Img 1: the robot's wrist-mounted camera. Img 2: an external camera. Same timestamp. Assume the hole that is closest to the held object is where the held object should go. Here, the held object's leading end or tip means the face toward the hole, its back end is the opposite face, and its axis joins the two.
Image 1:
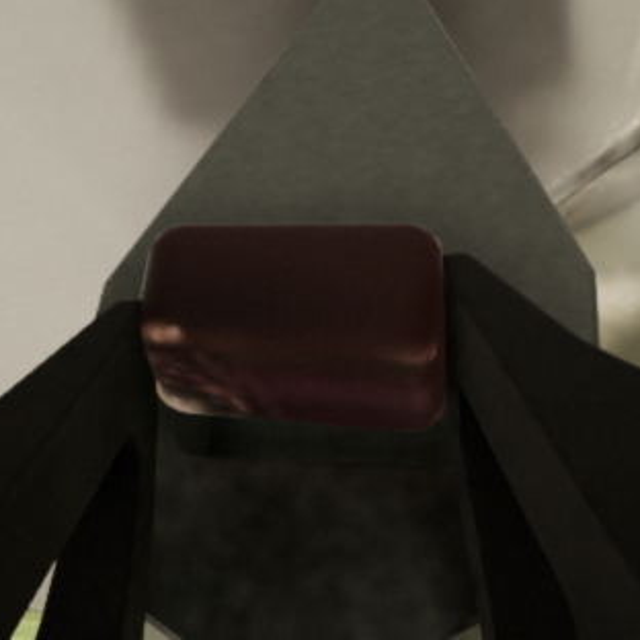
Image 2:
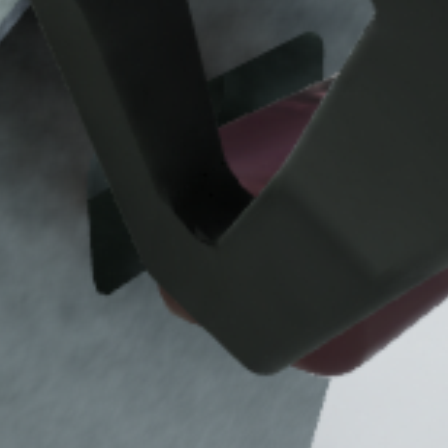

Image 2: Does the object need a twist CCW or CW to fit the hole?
It needs a 2° twist CCW.
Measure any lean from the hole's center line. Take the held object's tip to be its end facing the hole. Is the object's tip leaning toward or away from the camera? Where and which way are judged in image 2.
It's leaning away from the camera.
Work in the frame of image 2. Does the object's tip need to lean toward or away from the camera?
It needs to lean toward the camera.
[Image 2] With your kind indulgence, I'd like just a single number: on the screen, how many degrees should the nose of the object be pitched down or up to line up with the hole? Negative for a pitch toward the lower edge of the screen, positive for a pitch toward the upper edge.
+7°
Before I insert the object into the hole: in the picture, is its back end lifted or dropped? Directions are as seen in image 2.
Lifted
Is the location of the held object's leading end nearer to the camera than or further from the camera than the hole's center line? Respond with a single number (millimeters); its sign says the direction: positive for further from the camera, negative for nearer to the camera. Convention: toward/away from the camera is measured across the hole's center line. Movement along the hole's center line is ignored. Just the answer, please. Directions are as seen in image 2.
2.1
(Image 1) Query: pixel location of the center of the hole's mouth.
[320, 399]
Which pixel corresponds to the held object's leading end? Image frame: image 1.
[305, 368]
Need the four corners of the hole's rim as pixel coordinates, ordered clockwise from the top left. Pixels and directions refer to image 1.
[191, 341], [473, 339], [468, 466], [166, 460]
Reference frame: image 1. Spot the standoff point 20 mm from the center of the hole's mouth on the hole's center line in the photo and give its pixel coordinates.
[283, 296]
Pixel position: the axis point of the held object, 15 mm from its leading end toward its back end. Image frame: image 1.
[278, 311]
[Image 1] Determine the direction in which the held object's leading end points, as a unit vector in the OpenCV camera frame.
[0.24, 0.53, 0.81]
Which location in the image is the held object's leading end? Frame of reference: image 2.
[255, 175]
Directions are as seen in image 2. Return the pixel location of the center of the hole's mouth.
[215, 152]
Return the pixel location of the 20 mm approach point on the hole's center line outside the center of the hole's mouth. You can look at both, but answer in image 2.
[399, 223]
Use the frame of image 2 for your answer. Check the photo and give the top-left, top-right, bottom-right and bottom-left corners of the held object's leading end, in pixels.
[127, 161], [349, 54], [361, 187], [150, 311]
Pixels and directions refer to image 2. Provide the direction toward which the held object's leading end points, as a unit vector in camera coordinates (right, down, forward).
[-0.68, -0.15, 0.72]
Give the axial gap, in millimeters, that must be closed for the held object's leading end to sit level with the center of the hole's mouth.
3.8 mm
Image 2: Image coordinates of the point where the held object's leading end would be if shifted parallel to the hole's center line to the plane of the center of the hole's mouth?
[224, 163]
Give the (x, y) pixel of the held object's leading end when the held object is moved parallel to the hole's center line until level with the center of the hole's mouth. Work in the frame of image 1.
[311, 386]
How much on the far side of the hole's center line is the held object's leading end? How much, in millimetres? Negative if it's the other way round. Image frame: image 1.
2.1
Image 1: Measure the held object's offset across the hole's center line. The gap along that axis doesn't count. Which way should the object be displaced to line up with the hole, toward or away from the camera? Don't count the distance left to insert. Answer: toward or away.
toward
